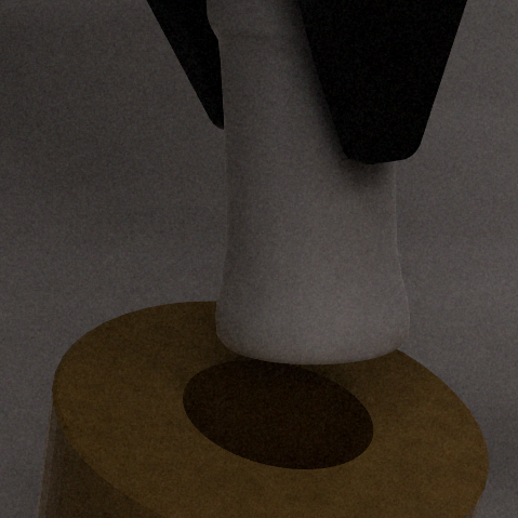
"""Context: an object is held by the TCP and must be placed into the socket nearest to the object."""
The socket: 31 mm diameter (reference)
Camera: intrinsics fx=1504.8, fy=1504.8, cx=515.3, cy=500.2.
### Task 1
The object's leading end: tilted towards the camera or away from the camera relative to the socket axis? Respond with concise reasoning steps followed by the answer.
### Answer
If it were straight, the object would be seen about 61° from end-on
It's seen about 74° from end-on
Its back end leans 74 - 61 = 13° away from the camera, so its leading end points towards the camera
=> towards

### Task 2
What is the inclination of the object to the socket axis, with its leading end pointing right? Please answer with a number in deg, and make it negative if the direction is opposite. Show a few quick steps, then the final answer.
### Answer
Leading end at [313, 339]
30 mm back along its center line: [310, 148]
If it were straight, that would be at [354, 167]
The difference has a component of 47.1 px left
At about 6.77 px/mm, that's 47.1 / 6.77 = 7.0 mm
Its back end leans asin(7.0 / 30) = 13° that way, so its leading end points right
=> 13

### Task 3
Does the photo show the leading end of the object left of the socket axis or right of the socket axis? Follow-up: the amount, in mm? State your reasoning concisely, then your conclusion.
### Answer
Leading end at [313, 339], socket at [279, 412]
Gap along the axis ≈ 13.1 mm
Pushed straight in, it lands at [297, 407]
Its miss has a component of 16.4 px right
Scale that way ≈ 6.22 px/mm
Offset = 16.4 / 6.22 = 2.6 mm
=> 2.6 mm right

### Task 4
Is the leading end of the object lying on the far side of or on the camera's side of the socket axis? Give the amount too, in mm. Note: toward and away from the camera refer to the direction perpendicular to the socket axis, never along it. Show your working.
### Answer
Leading end at [313, 339], socket at [279, 412]
Gap along the axis ≈ 13.1 mm
Pushed straight in, it lands at [297, 407]
Its miss has a component of 8.8 px away from the camera
Scale that way ≈ 3.27 px/mm
Offset = 8.8 / 3.27 = 2.7 mm
=> 2.7 mm to the far side

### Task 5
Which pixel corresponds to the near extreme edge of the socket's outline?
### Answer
[267, 464]

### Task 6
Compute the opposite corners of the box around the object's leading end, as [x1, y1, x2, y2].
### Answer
[217, 313, 408, 368]

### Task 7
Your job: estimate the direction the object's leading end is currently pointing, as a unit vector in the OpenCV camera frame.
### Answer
[-0.04, 0.92, 0.38]

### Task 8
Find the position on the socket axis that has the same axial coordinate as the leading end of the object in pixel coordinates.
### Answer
[295, 343]
